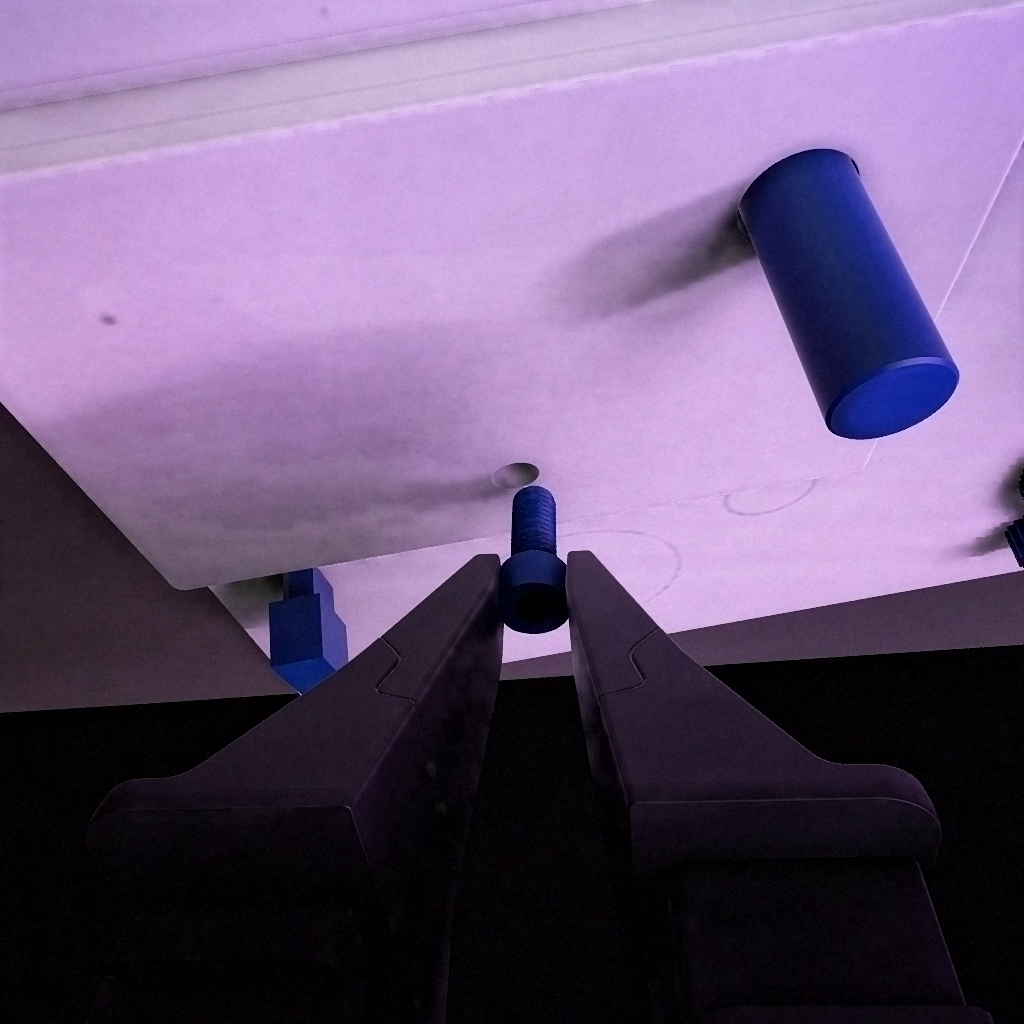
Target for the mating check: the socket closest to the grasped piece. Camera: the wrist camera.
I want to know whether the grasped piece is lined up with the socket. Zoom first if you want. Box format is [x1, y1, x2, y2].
[350, 410, 620, 680]
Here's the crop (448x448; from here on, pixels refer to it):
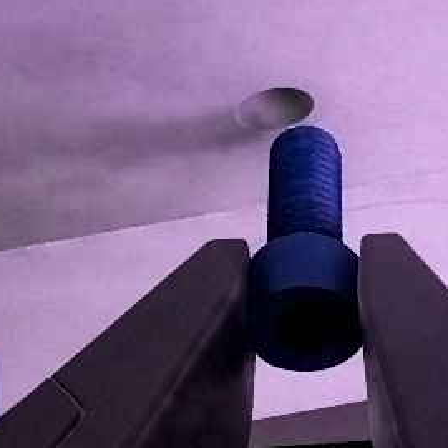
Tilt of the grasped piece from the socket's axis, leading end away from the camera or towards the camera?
away
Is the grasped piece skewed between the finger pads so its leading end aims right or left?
left
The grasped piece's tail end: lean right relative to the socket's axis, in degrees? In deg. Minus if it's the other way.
-7
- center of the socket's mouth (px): x=274, y=110
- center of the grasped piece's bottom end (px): x=305, y=153
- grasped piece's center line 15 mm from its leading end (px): x=306, y=243
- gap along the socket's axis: 6.4 mm
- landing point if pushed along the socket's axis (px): x=296, y=106
